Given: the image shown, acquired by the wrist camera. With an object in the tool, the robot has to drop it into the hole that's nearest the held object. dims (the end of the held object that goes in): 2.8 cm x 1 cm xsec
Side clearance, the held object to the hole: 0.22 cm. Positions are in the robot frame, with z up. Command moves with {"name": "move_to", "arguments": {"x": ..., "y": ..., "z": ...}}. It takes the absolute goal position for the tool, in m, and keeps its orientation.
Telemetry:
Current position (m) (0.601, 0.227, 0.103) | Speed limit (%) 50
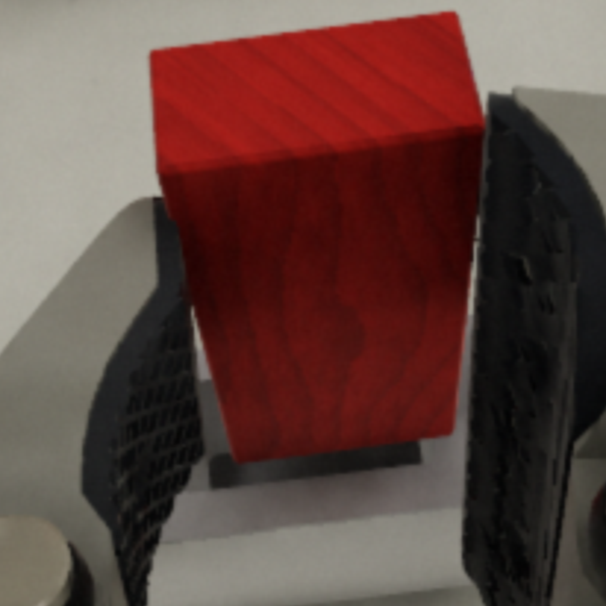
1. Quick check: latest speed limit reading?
50%
